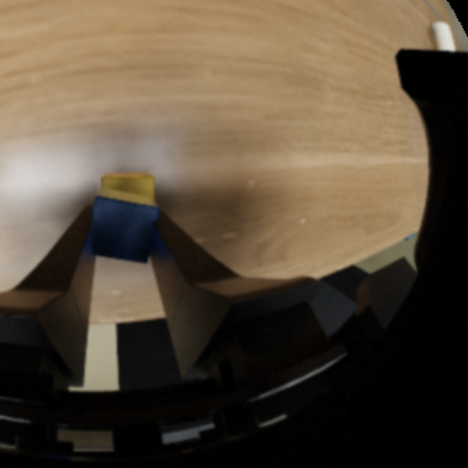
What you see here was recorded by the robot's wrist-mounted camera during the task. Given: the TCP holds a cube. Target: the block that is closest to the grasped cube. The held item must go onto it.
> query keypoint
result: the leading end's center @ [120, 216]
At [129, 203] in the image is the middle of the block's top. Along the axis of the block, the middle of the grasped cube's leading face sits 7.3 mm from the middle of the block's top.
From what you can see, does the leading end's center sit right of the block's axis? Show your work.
Leading end at [120, 216], block at [129, 203]
Gap along the axis ≈ 7.3 mm
Pushed straight on, it lands at [119, 212]
Its miss has a component of 9.3 px left
Scale that way ≈ 1.93 px/mm
Offset = 9.3 / 1.93 = 4.8 mm
Final answer: no
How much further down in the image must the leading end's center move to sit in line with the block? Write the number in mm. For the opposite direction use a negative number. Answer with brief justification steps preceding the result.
Leading end at [120, 216], block at [129, 203]
Gap along the axis ≈ 7.3 mm
Pushed straight on, it lands at [119, 212]
Its miss has a component of 9.1 px down in the image
Scale that way ≈ 1.89 px/mm
Offset = 9.1 / 1.89 = 4.8 mm
Final answer: -4.8
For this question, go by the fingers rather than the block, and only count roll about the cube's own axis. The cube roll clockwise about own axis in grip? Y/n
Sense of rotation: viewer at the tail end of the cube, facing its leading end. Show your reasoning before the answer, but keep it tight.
Across its leading end, its midline runs from [94, 211] to [145, 220]
Square in the fingers, that would run from [94, 217] to [146, 214]
So it's rolled about 13° clockwise
Final answer: yes
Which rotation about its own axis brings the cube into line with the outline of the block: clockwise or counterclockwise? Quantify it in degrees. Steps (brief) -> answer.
Across its leading end, its midline runs from [94, 211] to [145, 220]
Matched to the block, that would run from [94, 217] to [146, 214]
So it's rolled about 13° clockwise
Final answer: 13° counterclockwise
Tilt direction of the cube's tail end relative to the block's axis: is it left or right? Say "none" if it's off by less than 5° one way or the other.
none
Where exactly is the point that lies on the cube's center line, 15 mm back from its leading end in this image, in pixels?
[121, 224]
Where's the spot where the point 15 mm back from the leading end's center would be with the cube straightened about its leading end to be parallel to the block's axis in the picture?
[121, 224]
